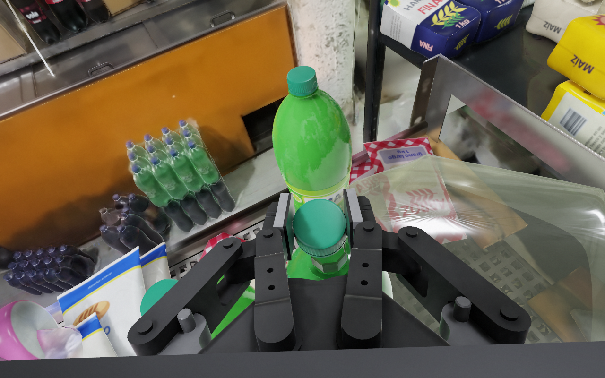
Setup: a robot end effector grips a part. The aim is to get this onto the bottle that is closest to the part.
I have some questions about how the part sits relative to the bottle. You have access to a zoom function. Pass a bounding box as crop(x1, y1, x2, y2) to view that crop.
crop(260, 180, 370, 290)
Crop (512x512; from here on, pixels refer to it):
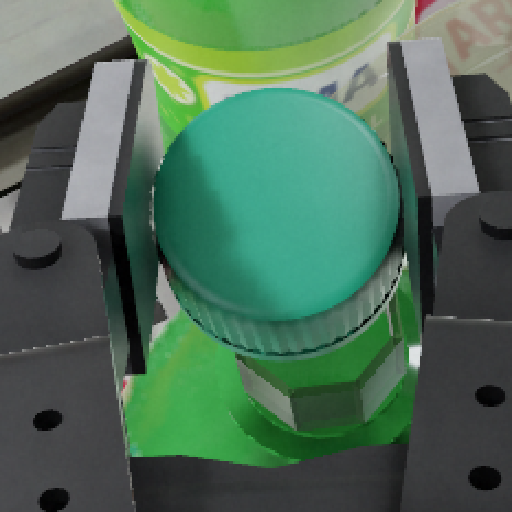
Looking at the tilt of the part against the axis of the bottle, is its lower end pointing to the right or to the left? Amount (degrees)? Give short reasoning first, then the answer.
Lower end at (282, 241)
10 mm back along its center line: (277, 215)
If it were straight, that would be at (275, 203)
The difference has a component of 0.2 px to the right
At about 8.08 px/mm, that's 0.2 / 8.08 = 0.0 mm
Its top leans asin(0.0 / 10) = 0° that way
Answer: 0°
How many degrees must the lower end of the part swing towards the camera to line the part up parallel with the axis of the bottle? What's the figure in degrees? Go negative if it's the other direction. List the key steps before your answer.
If it were straight, the part would be seen about 29° from end-on
It's seen about 19° from end-on
Its top leans 29 - 19 = 10° nearer to the camera, so its lower end points further from the camera
Answer: +10
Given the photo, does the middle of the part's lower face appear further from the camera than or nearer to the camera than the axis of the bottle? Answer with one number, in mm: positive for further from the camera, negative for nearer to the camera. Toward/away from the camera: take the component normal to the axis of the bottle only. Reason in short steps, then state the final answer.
Lower end at (282, 241), bottle at (314, 315)
Gap along the axis ≈ 26.6 mm
Pushed straight on, it lands at (300, 329)
Its miss has a component of 11.4 px nearer to the camera
Scale that way ≈ 6.38 px/mm
Offset = 11.4 / 6.38 = 1.8 mm
Answer: -1.8
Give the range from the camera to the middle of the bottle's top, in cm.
21.8 cm
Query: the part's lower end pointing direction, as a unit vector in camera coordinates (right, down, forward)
[0.11, 0.44, 0.89]
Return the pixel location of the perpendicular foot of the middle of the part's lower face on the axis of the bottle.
(299, 226)
